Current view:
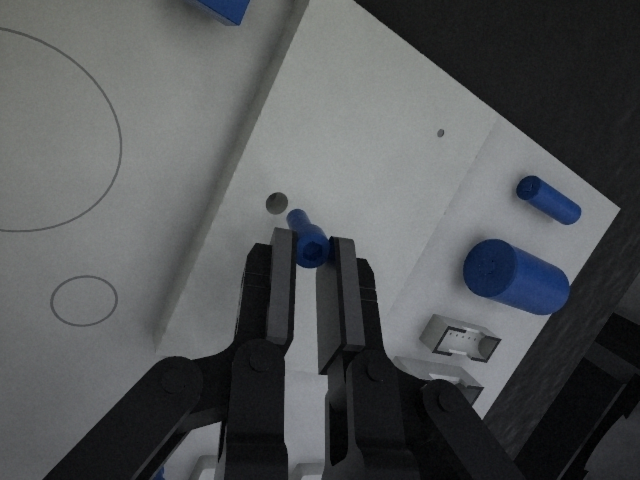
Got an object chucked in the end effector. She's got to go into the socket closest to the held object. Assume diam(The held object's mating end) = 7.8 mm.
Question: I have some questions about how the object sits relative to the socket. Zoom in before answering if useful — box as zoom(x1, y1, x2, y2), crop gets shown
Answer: zoom(250, 150, 380, 280)
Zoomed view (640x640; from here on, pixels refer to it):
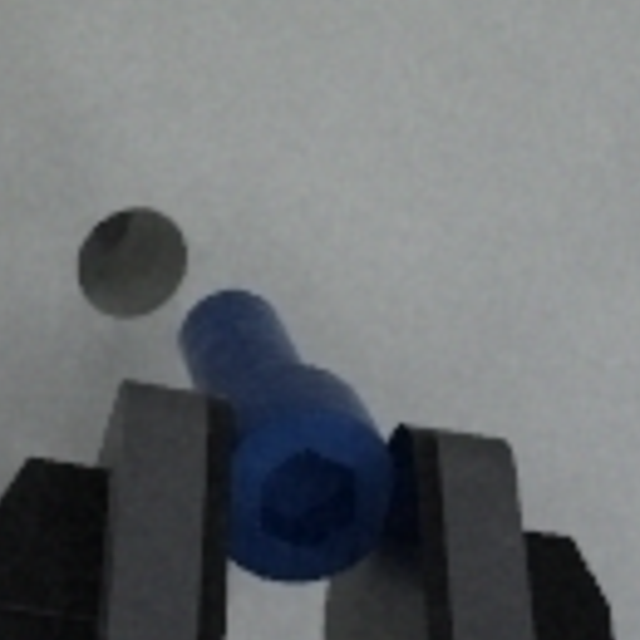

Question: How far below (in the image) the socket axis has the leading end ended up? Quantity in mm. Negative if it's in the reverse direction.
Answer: 1.7

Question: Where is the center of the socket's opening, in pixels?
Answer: (133, 264)

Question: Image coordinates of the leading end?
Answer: (229, 335)

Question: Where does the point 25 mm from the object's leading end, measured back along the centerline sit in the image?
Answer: (300, 488)

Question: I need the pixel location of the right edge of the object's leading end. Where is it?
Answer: (281, 331)

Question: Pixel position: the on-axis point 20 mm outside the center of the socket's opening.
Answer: (232, 359)

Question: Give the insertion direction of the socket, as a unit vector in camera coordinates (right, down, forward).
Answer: [-0.43, -0.40, 0.81]

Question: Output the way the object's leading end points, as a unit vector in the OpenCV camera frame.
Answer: [-0.23, -0.43, 0.87]

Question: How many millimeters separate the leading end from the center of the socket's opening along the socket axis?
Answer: 12.5 mm

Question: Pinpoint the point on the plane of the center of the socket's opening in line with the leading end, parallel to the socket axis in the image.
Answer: (168, 278)
